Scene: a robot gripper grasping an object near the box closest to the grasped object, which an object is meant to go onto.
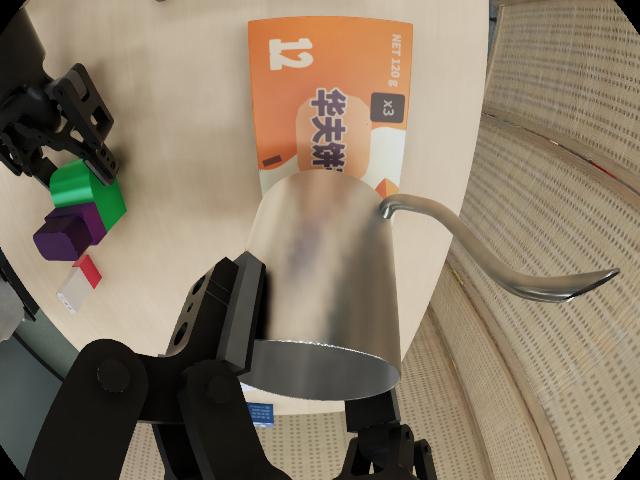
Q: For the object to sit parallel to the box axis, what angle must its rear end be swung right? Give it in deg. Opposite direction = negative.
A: +10

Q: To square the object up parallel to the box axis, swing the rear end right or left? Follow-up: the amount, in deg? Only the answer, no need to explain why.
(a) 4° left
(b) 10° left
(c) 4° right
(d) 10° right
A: d

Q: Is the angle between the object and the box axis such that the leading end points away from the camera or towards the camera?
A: towards
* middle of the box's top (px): (332, 205)
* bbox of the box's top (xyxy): [246, 18, 414, 319]
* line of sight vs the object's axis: 40°
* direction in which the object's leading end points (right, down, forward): [0.08, -0.67, 0.74]
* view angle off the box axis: 29°
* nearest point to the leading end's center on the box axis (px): (337, 228)
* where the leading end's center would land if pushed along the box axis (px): (319, 204)
